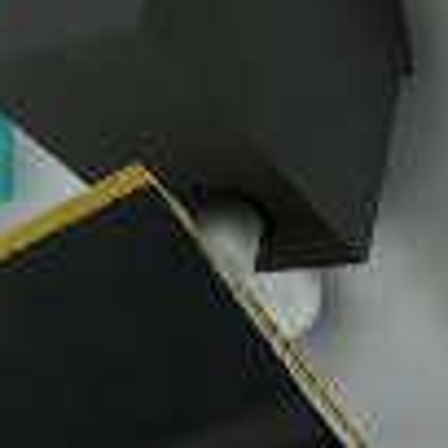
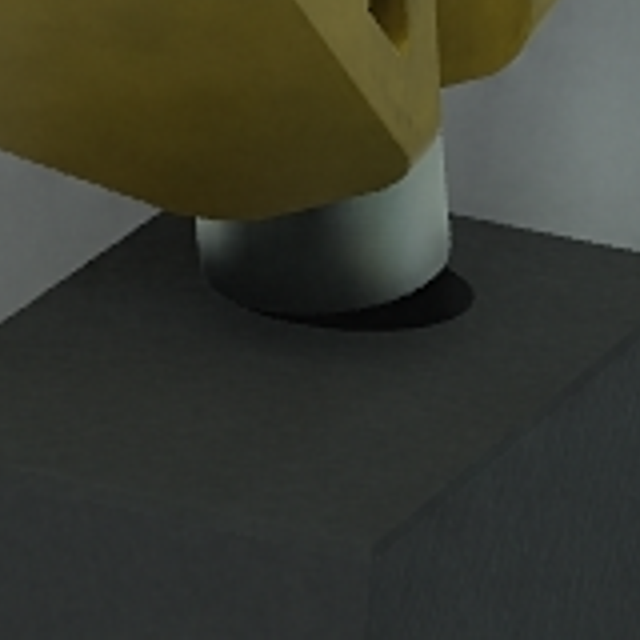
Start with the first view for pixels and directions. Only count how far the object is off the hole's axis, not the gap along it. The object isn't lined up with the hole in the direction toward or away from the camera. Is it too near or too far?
Too near

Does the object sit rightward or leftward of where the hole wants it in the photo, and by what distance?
Leftward, 1.8 mm

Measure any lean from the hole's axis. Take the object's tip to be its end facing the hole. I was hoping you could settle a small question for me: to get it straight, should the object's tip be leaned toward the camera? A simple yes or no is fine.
Yes
